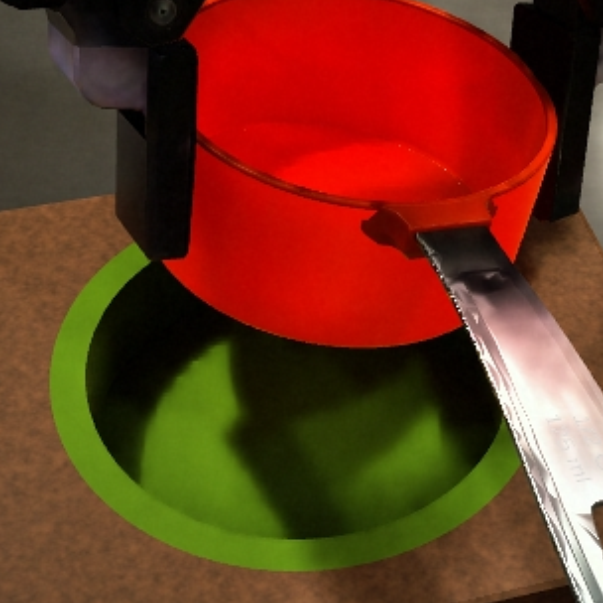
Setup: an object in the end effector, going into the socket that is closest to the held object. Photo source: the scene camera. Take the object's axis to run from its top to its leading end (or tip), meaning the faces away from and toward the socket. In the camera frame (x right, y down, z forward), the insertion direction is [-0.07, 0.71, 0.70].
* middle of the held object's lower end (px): [328, 231]
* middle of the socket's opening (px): [298, 364]
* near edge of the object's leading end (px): [330, 352]
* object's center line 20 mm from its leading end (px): [345, 145]
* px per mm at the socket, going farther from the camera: 4.1
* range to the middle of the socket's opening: 29.8 cm
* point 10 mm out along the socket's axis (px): [298, 326]
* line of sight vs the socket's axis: 42°
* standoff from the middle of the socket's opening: 6.2 mm
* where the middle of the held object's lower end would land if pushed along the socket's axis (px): [328, 255]
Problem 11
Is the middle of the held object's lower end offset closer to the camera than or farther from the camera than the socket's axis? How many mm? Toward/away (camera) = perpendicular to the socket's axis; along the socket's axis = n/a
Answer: 28.6 mm farther
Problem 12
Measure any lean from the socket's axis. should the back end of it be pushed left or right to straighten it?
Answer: left
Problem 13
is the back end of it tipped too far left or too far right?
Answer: right
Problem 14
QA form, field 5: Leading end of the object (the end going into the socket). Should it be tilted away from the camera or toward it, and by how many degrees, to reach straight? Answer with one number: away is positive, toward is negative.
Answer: 7°
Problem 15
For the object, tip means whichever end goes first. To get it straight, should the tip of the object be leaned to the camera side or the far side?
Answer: Lean it 7° to the far side.
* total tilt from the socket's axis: 10°
